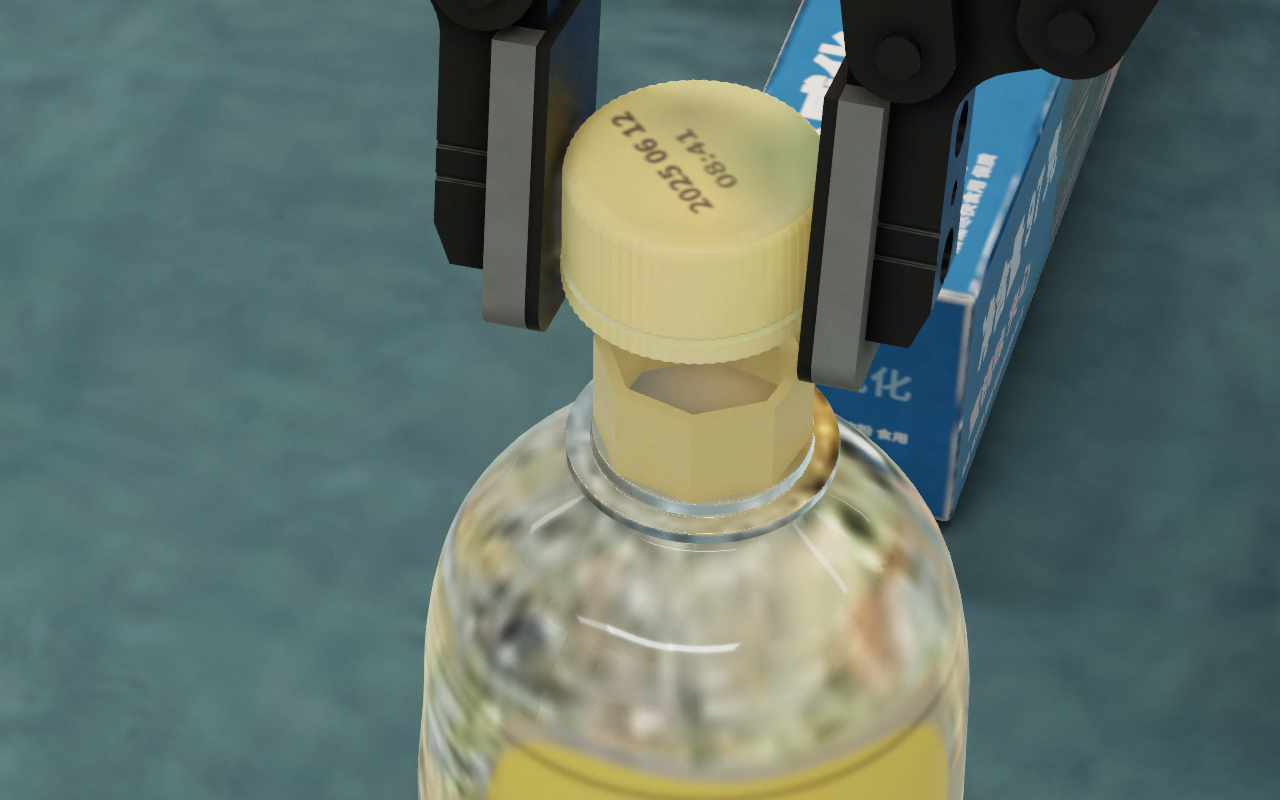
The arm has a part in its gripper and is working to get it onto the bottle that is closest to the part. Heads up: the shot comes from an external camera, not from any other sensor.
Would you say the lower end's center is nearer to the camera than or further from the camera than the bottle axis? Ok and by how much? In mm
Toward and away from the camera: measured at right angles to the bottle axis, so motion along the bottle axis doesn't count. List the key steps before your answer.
Lower end at [696, 272], bottle at [704, 346]
Gap along the axis ≈ 9.5 mm
Pushed straight on, it lands at [694, 333]
Its miss has a component of 12.8 px further from the camera
Scale that way ≈ 5.99 px/mm
Offset = 12.8 / 5.99 = 2.1 mm
Answer: further, 2.1 mm
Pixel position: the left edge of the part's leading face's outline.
[560, 270]
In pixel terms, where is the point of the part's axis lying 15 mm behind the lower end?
[696, 172]
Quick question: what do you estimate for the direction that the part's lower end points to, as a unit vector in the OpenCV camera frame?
[0.00, 0.72, 0.69]
